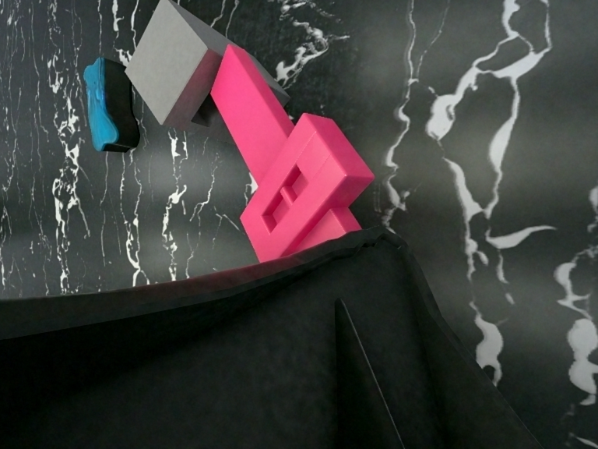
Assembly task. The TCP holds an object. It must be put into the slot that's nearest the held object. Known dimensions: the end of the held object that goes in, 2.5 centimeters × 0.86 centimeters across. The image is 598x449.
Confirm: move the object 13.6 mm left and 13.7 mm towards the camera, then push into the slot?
No. That move goes the wrong way. Tilt the object's tail end 7 degrees right and 9 degrees away from the camera, pivoting on its leading end. Twist it 16 degrees clockwise, as seen from its tail end. Move the object 13.6 mm left and 13.7 mm away from the camera. Then guide it straight in.
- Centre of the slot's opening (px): [215, 102]
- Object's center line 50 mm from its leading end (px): [269, 145]
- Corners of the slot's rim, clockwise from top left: [221, 73], [239, 82], [209, 127], [190, 121]
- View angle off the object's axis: 36 degrees
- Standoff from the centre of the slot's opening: 4.0 mm
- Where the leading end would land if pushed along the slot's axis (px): [222, 66]
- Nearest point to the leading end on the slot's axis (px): [218, 107]
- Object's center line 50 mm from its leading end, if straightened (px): [288, 145]
